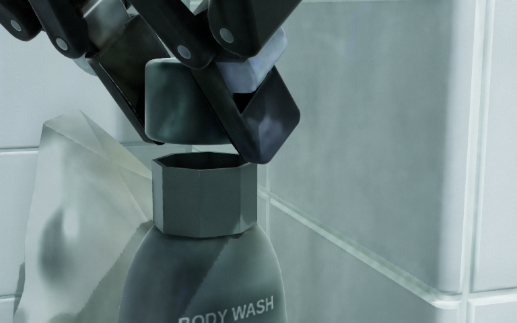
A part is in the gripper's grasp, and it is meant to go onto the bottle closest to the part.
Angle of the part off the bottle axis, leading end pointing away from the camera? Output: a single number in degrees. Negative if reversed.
-0.8
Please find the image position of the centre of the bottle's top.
(204, 159)
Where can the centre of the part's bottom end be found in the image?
(206, 137)
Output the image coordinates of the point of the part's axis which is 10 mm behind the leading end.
(206, 104)
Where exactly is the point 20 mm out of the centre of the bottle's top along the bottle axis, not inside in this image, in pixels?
(203, 93)
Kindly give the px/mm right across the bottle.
3.3
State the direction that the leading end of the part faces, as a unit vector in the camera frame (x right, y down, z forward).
[-0.02, 0.99, 0.17]
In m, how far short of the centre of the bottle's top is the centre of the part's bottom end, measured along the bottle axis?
0.007 m
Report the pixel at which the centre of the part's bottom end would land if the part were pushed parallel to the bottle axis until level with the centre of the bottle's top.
(206, 159)
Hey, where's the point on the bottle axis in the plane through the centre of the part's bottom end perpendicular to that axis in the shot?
(203, 138)
